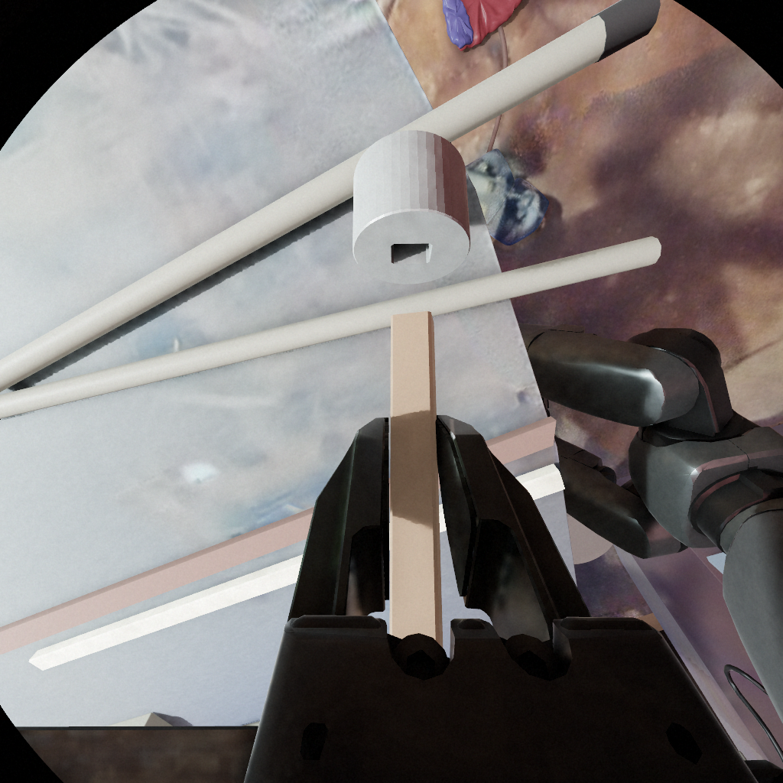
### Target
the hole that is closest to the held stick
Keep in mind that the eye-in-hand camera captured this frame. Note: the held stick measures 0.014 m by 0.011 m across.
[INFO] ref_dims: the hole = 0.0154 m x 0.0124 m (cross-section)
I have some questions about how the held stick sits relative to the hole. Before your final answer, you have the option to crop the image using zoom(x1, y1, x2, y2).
zoom(260, 150, 620, 510)
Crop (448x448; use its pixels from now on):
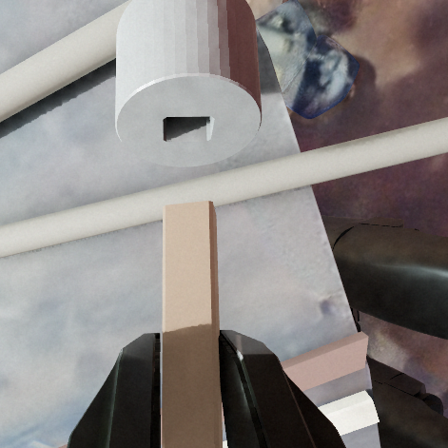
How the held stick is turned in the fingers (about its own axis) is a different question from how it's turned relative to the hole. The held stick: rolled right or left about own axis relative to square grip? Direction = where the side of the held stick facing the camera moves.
left
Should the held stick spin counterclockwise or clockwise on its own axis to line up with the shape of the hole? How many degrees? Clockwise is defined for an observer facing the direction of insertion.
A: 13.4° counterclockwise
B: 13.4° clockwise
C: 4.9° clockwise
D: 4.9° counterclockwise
B
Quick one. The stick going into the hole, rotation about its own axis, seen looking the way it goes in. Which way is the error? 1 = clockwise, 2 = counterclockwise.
2
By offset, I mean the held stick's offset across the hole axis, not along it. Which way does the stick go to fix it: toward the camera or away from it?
Away from the camera, 4 mm.
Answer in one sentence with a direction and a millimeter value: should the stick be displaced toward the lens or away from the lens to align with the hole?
It should be displaced 4 mm away from the lens.
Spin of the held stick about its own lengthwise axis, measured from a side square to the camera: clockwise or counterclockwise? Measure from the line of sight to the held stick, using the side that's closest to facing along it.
counterclockwise
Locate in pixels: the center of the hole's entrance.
(187, 129)
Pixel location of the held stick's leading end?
(190, 211)
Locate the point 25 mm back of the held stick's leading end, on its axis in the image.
(191, 296)
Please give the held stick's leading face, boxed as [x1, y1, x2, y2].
[161, 200, 216, 221]
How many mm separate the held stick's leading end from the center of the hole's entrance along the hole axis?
29 mm
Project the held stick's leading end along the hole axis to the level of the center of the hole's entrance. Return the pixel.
(187, 121)
